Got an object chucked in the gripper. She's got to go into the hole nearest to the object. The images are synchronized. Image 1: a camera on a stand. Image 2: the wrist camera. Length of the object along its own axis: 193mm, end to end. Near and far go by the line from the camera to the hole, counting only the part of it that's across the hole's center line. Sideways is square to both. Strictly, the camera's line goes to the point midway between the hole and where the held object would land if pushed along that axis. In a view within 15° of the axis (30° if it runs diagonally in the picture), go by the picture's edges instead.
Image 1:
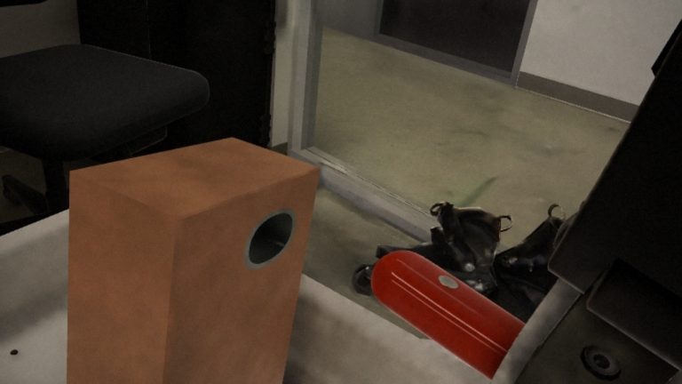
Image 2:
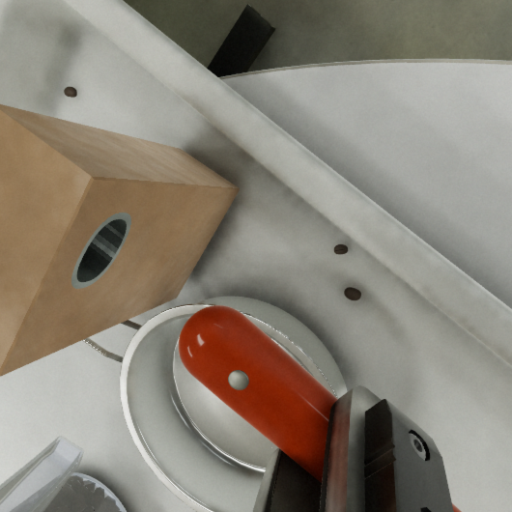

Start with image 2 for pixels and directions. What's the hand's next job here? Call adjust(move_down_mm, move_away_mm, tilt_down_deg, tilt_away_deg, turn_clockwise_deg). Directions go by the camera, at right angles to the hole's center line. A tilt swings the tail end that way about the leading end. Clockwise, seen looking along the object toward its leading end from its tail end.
adjust(-0.3, 4.2, -3, -11, 0)
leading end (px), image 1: (379, 263)
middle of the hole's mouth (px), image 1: (271, 238)
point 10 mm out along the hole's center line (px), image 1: (304, 251)
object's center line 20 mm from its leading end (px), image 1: (450, 311)
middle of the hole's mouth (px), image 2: (102, 251)
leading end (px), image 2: (188, 319)
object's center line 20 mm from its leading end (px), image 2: (255, 377)
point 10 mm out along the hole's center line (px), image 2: (132, 274)
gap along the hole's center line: 29.3 mm
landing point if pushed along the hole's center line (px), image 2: (94, 246)
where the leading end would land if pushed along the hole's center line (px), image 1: (277, 222)
